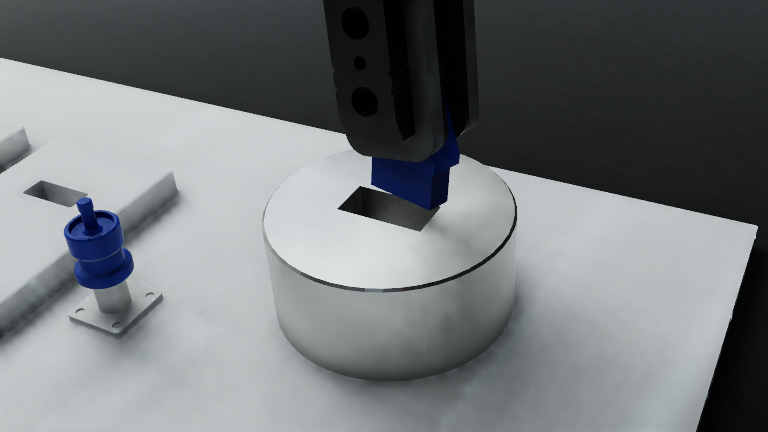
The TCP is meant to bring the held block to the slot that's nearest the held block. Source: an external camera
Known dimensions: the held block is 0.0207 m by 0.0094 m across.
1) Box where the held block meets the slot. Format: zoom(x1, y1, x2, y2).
zoom(260, 70, 540, 350)
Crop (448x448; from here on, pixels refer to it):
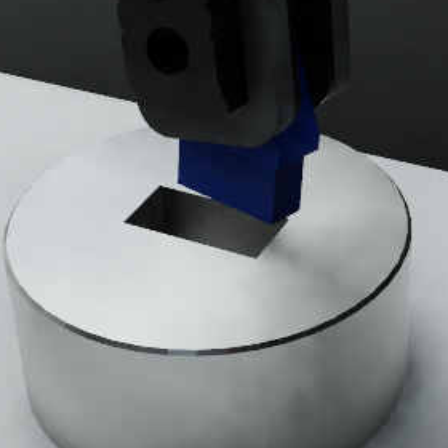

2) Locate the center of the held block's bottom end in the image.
(237, 196)

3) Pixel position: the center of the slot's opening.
(206, 220)

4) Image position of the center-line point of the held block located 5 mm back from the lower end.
(239, 165)

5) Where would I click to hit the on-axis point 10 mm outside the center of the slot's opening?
(202, 163)

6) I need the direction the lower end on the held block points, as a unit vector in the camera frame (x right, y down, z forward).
[-0.04, 0.87, 0.48]

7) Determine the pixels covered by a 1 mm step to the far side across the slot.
3.8

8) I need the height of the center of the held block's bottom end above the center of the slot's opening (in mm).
4.9

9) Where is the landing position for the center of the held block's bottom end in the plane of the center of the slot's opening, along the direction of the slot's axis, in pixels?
(239, 224)

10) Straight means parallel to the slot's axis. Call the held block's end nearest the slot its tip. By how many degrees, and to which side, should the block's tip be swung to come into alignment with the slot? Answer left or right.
5 degrees, right

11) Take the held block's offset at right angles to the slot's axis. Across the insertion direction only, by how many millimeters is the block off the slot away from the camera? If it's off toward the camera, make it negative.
-1.4 mm

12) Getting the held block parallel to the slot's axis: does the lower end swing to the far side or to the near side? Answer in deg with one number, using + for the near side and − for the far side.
-6

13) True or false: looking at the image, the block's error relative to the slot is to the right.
True

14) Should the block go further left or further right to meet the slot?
left

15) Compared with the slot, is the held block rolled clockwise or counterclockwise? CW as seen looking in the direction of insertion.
Clockwise
